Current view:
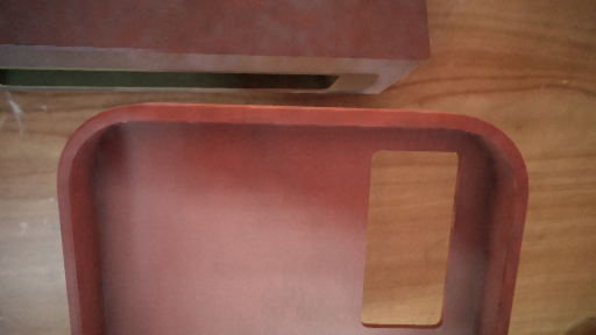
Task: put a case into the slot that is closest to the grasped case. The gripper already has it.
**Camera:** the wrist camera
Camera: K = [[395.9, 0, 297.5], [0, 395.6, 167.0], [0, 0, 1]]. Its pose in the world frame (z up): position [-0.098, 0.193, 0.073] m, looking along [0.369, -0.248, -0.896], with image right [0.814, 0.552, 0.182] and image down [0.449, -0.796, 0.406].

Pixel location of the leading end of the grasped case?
[296, 107]
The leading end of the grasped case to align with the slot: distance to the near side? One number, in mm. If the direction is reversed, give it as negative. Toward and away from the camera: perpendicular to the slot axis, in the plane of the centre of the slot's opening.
-29
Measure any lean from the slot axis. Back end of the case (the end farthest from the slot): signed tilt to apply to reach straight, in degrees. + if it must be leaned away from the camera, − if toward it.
-17°
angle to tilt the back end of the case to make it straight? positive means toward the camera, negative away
+17°
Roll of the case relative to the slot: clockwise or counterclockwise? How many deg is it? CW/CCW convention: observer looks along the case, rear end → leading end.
counterclockwise, 11°
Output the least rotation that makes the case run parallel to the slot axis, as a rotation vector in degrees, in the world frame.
[-15, -9, 1]
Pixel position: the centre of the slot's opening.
[174, 80]
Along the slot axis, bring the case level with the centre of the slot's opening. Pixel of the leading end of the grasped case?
[293, 27]
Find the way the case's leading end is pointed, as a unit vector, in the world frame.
[-0.49, 0.85, -0.21]
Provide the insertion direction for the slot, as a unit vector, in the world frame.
[-0.45, 0.74, -0.49]
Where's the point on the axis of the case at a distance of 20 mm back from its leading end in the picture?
[293, 224]
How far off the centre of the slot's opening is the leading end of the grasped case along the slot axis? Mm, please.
13 mm
